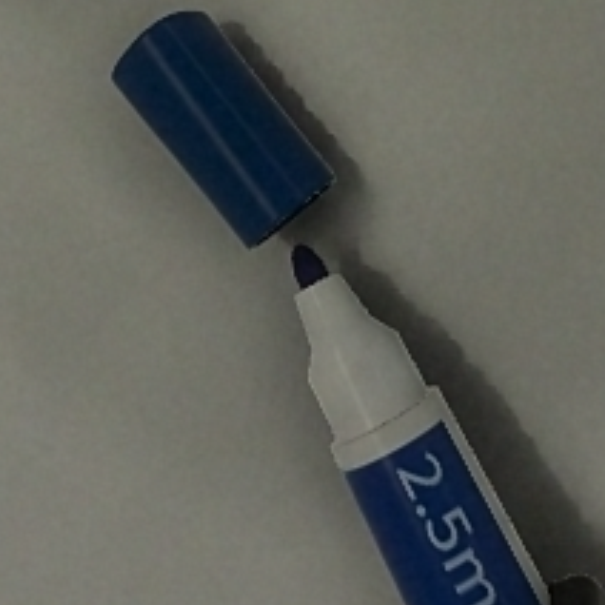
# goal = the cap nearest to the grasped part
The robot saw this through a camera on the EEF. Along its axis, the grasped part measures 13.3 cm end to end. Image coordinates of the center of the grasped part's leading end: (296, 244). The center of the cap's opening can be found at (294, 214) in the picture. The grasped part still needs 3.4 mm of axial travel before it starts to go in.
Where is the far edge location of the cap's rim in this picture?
(295, 217)
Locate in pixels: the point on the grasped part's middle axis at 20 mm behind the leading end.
(367, 384)
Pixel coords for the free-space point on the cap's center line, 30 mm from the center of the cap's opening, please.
(437, 394)
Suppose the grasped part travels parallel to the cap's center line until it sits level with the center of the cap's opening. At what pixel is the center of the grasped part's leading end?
(281, 225)
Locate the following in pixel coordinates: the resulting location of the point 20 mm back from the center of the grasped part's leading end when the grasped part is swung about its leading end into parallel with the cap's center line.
(391, 365)
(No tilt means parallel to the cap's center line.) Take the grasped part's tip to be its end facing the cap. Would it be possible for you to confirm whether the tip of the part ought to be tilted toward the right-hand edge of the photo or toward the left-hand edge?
It ought to be tilted toward the left-hand edge.
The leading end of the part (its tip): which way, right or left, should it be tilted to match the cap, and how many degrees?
Left, 11°
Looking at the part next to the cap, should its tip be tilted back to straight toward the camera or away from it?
Its tip should be tilted back toward the camera.
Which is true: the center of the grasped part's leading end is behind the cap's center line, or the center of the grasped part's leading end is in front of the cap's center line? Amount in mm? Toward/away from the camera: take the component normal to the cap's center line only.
Hard to tell from this view: somewhere between 13 mm in front and 14 mm behind. I'd look again from closer, or from another side.
